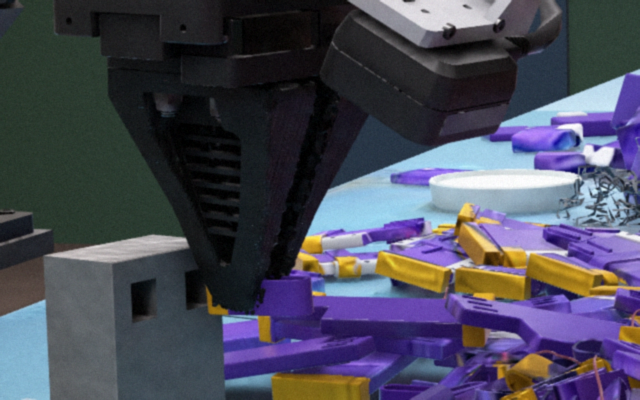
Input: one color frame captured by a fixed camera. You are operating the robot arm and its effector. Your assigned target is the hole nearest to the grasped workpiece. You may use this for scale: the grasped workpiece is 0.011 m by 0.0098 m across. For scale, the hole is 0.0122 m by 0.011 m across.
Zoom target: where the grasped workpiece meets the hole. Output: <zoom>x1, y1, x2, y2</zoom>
<zoom>130, 230, 290, 390</zoom>
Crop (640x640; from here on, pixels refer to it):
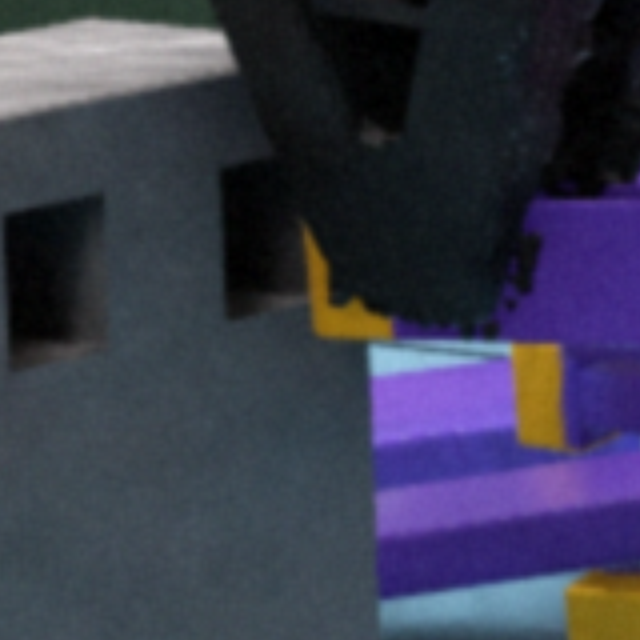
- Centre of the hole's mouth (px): [270, 234]
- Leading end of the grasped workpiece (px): [323, 257]
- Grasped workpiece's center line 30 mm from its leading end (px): [613, 264]
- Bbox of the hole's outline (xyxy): [219, 147, 320, 322]
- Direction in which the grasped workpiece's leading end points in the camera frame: [-0.77, 0.01, 0.64]
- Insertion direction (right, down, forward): [-0.78, -0.06, 0.63]
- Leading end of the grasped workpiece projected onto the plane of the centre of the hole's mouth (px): [291, 253]
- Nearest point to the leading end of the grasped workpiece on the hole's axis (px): [302, 238]

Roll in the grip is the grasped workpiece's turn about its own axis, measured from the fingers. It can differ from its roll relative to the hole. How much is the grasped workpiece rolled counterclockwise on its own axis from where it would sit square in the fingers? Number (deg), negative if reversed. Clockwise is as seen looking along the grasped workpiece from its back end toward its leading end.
0

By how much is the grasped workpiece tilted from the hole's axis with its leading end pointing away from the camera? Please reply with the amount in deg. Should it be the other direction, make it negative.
1

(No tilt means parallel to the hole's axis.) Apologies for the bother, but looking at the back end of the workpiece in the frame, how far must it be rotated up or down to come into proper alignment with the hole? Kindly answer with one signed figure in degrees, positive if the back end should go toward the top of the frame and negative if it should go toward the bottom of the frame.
-4°

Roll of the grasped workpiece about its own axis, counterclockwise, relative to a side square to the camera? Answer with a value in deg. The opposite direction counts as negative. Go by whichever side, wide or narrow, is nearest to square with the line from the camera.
11

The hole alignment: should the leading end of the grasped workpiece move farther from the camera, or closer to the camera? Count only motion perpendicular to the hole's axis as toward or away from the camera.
Closer

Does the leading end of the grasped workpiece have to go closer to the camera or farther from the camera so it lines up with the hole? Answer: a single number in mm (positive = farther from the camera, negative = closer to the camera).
-3
